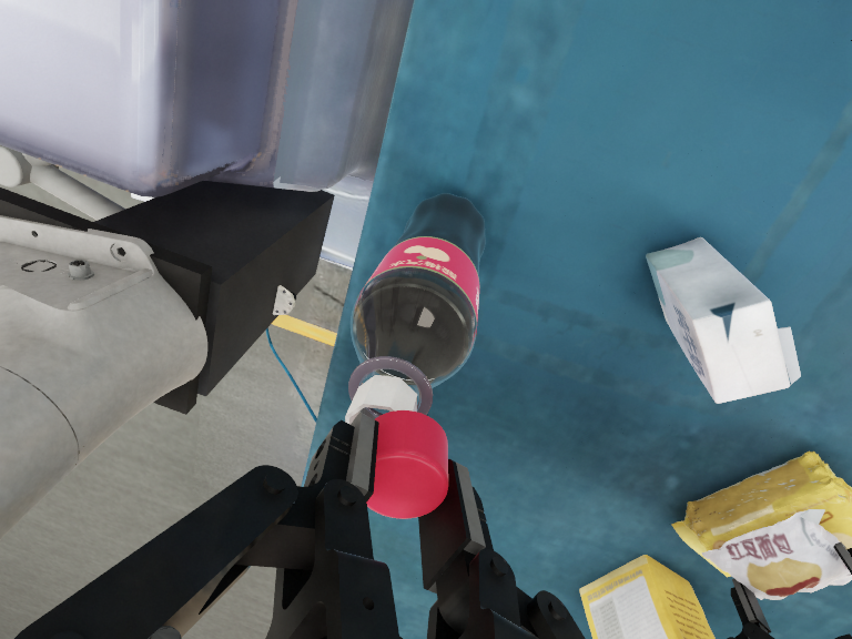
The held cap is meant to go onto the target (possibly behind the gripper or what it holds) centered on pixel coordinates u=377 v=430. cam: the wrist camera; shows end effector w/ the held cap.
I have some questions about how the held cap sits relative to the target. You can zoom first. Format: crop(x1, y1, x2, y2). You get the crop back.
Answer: crop(310, 330, 490, 510)
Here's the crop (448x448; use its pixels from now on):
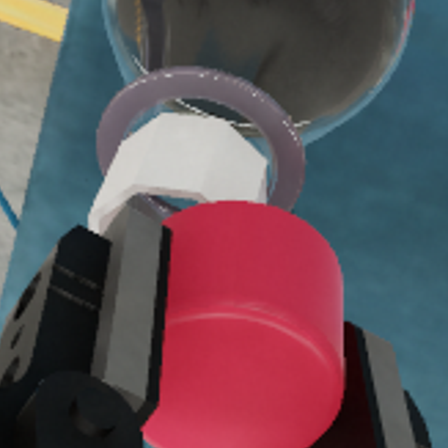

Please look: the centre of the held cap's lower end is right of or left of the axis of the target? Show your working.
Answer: Leading end at (236, 283), target at (167, 251)
Gap along the axis ≈ 2.3 mm
Pushed straight on, it lands at (239, 272)
Its miss has a component of 75.6 px right
Scale that way ≈ 6.92 px/mm
Offset = 75.6 / 6.92 = 10.9 mm
Final answer: right

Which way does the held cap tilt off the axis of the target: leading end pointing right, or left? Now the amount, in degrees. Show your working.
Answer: Leading end at (236, 283)
20 mm back along its center line: (226, 393)
If it were straight, that would be at (207, 392)
The difference has a component of 17.8 px right
At about 7.81 px/mm, that's 17.8 / 7.81 = 2.3 mm
Its tail end leans asin(2.3 / 20) = 7° that way, so its leading end points left
Final answer: 7° left

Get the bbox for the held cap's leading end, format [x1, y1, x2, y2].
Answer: [132, 200, 342, 361]

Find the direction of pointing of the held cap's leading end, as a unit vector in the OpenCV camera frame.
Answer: [0.03, -0.47, 0.88]

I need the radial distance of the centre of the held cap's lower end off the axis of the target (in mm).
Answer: 10.9
